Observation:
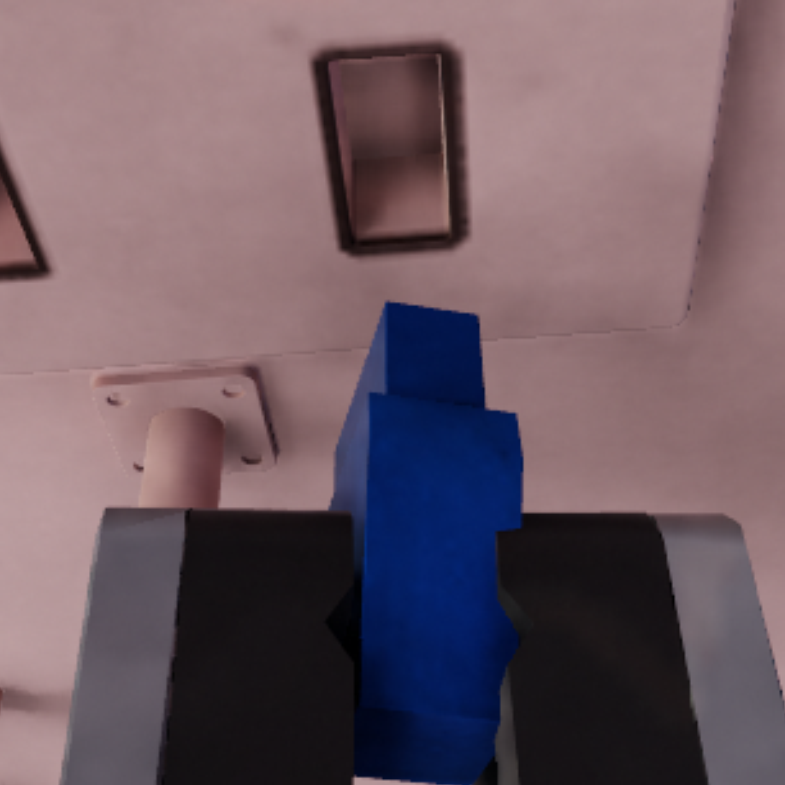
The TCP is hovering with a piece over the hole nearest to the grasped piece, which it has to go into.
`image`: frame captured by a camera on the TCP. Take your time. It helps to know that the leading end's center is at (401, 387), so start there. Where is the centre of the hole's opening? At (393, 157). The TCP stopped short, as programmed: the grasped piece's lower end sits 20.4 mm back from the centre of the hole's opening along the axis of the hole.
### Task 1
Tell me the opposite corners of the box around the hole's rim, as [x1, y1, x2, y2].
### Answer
[325, 53, 452, 247]
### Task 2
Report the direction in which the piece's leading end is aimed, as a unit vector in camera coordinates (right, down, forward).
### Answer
[0.00, -0.72, 0.69]
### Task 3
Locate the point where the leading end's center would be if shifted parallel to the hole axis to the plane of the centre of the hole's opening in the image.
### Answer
(391, 184)
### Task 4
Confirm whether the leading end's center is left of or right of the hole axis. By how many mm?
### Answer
0 mm
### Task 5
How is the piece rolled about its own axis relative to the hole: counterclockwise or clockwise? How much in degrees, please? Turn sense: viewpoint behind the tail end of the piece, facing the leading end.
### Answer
17° clockwise
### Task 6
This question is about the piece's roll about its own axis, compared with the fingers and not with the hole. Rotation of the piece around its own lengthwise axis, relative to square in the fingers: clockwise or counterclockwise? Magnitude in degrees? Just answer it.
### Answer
9° clockwise
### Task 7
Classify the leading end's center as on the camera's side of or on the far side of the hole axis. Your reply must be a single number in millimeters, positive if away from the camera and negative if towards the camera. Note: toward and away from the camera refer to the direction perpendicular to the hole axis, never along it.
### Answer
+3
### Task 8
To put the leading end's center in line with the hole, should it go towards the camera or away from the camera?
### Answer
Towards
